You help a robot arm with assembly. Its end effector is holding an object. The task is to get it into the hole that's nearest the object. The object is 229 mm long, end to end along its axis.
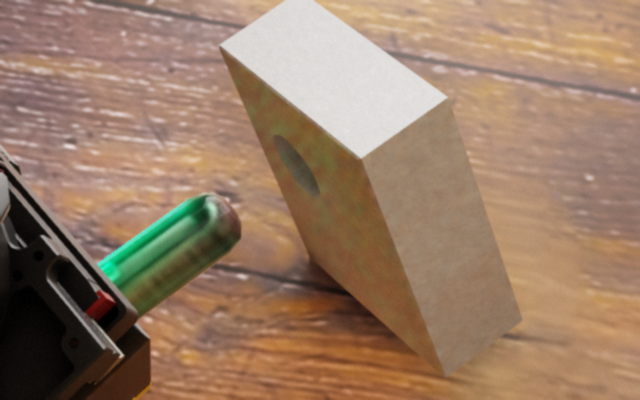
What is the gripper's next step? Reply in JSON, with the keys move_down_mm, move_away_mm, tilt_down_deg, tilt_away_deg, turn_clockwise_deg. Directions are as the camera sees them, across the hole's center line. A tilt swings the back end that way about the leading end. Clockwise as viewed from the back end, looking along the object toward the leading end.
{"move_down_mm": 0.5, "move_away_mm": -0.5, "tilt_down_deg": -1, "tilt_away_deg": 1, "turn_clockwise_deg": 0}
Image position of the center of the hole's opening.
[296, 166]
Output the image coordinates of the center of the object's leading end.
[231, 209]
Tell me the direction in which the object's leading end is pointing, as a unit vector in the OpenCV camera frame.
[0.78, -0.57, 0.26]
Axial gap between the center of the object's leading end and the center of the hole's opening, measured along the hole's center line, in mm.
21.8 mm
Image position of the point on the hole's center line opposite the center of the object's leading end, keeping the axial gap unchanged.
[233, 210]
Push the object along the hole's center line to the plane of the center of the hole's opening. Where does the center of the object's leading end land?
[295, 165]
